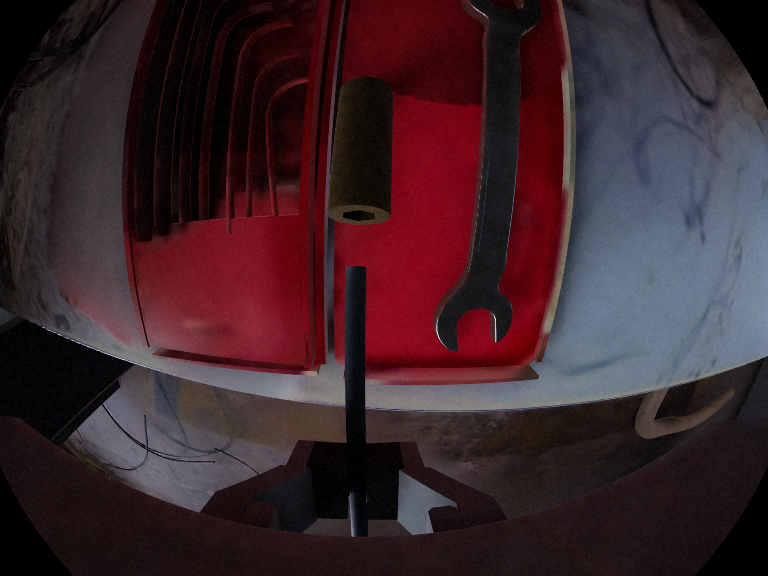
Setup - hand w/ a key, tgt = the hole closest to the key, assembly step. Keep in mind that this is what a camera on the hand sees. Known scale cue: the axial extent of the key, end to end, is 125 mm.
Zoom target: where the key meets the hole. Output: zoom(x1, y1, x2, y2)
zoom(240, 180, 440, 380)
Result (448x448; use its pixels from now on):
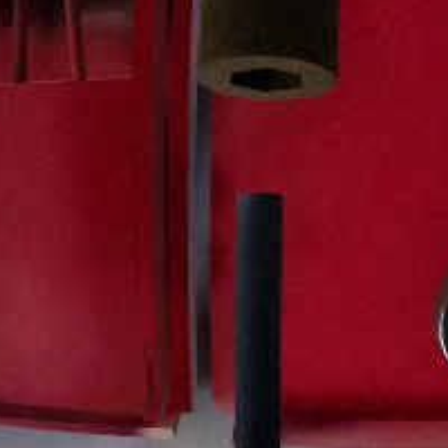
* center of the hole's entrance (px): (266, 80)
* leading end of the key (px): (260, 195)
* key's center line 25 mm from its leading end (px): (259, 404)
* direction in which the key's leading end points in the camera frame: [0.00, -1.00, 0.06]
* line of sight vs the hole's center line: 72°
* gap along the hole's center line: 13.9 mm
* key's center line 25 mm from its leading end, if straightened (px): (254, 404)
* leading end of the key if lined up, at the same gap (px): (261, 193)
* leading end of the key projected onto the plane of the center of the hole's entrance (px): (264, 84)
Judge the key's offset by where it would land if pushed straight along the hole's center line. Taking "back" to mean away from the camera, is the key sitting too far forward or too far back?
too far back
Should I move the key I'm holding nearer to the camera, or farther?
I should move it nearer.
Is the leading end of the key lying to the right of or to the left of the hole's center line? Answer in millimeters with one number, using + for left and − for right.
0.2
